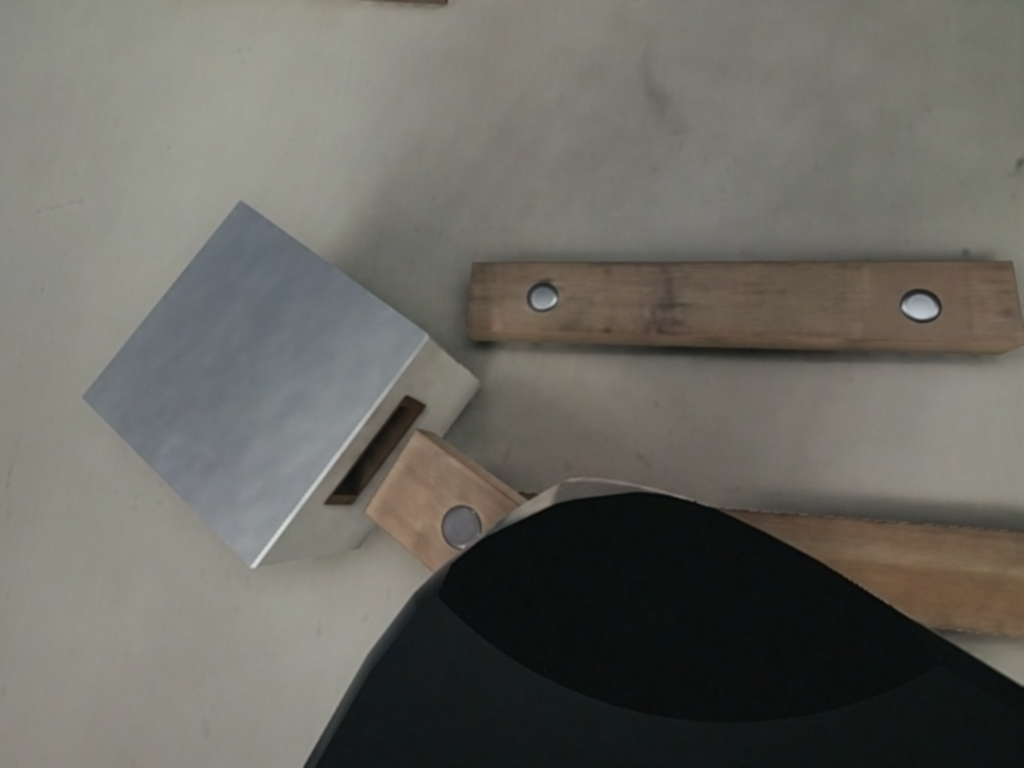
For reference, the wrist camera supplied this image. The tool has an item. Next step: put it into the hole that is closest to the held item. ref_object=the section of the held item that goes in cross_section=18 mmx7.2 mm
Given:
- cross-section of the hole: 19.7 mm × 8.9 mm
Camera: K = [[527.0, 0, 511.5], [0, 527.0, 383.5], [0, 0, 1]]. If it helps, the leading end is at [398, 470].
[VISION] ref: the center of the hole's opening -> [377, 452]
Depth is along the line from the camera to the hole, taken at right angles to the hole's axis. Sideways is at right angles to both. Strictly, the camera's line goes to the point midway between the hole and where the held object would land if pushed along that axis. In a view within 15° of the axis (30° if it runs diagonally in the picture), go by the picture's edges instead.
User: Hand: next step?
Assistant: Swing the item's tail end 5° away from the camera, pivoting on its leading end. Twist it 5° clockwise, as seen from its tail end. Then guide it straight in.

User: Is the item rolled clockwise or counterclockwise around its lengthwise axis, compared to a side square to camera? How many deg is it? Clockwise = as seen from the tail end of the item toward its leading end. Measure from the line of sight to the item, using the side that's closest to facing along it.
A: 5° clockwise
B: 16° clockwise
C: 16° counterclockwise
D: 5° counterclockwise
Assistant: C
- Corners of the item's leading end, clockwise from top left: [415, 427], [433, 431], [383, 510], [361, 512]
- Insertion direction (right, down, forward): [-0.78, -0.56, 0.28]
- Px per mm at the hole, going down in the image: 5.6
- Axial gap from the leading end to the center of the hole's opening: 0.005 m
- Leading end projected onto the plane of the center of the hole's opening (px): [377, 452]
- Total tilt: 5°
